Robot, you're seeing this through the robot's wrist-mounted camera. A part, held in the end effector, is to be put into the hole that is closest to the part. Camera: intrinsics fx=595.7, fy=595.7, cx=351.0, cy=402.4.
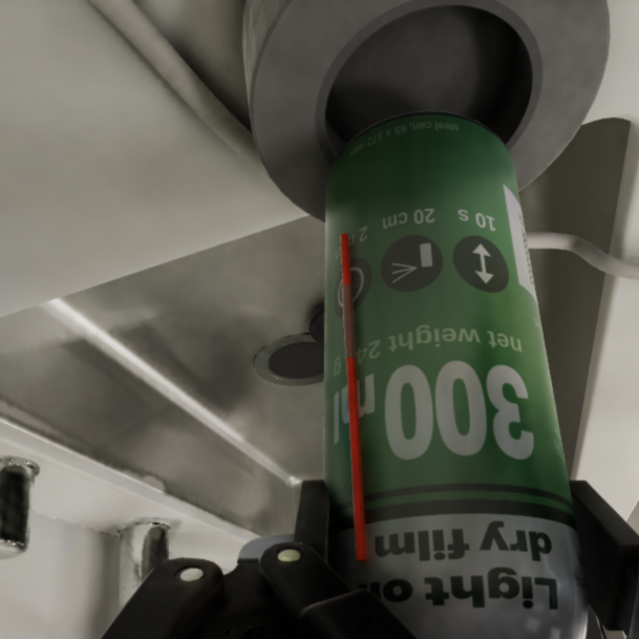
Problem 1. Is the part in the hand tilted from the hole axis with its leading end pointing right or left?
right
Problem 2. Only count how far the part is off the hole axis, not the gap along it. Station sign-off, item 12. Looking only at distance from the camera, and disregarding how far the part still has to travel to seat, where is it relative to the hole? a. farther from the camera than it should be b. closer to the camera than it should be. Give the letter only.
a
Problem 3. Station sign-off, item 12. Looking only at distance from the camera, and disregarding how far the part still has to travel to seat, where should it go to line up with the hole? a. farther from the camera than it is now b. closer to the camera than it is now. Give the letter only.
b
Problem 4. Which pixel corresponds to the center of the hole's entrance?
(428, 113)
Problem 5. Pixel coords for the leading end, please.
(418, 186)
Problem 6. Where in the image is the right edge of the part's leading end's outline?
(510, 162)
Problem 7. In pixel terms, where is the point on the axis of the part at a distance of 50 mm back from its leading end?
(427, 303)
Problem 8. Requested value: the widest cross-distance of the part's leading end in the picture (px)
184 px
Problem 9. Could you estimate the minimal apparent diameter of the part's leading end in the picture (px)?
136 px
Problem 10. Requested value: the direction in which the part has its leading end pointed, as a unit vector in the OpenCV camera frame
[-0.01, -0.90, 0.43]
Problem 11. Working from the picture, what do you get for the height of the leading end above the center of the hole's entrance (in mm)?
5.2 mm
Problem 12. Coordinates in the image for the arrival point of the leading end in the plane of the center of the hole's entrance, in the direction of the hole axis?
(415, 175)
